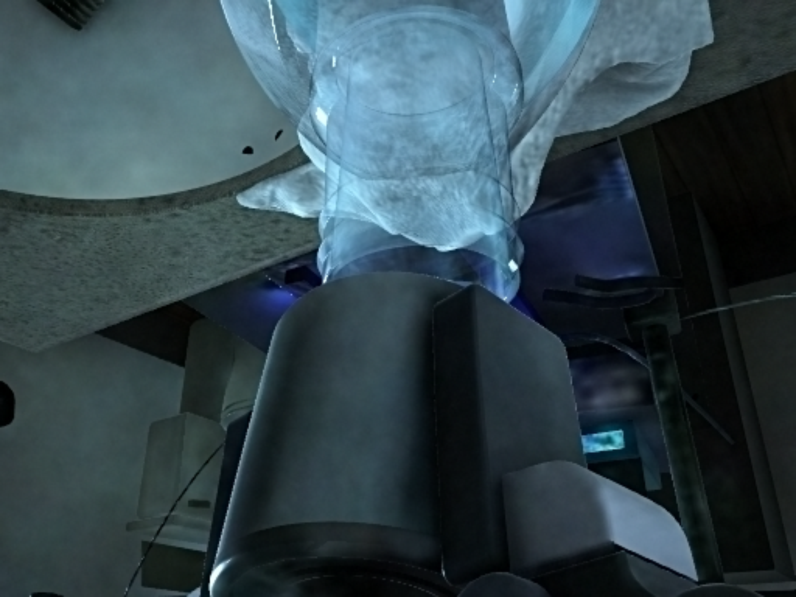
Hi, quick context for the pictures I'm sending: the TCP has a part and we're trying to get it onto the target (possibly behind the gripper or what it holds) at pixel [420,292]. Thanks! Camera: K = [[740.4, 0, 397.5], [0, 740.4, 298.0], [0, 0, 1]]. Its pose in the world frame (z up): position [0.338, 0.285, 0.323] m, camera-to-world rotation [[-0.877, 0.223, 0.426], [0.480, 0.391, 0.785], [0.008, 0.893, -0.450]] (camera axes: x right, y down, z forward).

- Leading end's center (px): [401, 364]
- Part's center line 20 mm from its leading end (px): [387, 470]
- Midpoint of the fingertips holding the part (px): [388, 374]
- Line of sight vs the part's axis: 50.5°
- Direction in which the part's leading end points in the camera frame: [0.10, -0.71, 0.70]
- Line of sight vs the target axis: 62.8°
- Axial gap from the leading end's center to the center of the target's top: 14 mm
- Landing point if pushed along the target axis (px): [400, 287]
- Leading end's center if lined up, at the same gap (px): [421, 367]
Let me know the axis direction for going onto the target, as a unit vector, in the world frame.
[0.00, 0.00, -1.00]
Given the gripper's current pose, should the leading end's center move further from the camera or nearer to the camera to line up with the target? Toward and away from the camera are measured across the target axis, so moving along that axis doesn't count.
Further
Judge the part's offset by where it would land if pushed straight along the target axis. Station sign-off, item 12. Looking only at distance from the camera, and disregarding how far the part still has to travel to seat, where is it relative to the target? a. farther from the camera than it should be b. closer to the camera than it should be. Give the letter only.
b
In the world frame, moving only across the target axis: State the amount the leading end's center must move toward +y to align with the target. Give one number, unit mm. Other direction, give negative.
+3
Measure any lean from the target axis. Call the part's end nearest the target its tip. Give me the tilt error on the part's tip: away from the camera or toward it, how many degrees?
Away from the camera, 18.2°
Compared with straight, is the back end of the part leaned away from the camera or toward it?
Toward the camera
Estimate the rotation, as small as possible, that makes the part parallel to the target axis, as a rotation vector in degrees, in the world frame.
[-19, 3, 0]
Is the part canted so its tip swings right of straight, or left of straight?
Right
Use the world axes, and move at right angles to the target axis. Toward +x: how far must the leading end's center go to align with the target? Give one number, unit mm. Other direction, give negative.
-2
